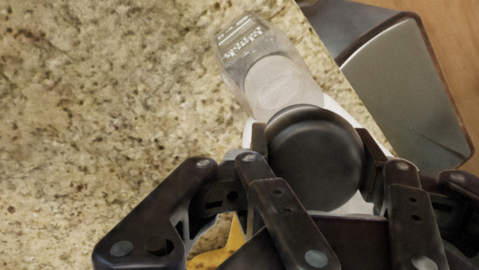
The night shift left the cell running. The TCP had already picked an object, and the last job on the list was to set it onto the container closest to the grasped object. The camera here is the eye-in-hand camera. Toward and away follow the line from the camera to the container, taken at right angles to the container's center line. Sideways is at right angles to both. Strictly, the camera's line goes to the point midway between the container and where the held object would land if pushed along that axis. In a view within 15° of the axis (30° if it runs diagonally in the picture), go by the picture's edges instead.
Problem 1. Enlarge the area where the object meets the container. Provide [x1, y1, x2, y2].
[190, 0, 430, 240]
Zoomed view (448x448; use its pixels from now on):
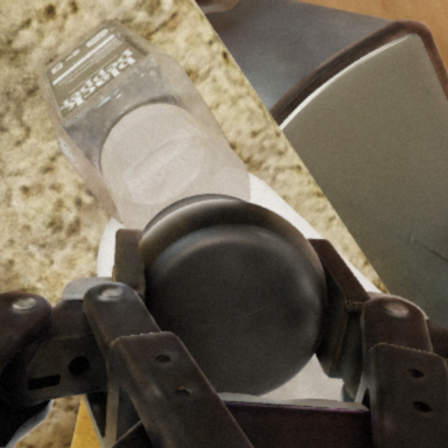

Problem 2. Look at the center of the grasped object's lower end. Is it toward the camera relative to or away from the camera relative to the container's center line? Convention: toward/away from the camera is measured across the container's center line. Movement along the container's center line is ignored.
Away

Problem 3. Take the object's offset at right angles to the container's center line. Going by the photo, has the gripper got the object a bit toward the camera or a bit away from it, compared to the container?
A bit away from the camera, 17.4 mm.

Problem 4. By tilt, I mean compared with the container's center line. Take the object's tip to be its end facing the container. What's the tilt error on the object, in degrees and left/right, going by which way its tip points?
2° right

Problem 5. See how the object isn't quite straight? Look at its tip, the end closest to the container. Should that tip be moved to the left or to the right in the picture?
Left

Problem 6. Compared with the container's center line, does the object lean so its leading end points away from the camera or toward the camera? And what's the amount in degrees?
17 degrees away

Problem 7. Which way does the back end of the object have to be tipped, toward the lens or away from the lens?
Away from the lens
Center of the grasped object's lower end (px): [207, 269]
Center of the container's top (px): [186, 201]
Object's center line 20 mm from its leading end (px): [217, 290]
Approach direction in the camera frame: [-0.14, -0.45, 0.88]
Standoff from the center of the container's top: 12.3 mm
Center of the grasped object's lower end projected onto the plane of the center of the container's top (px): [196, 251]
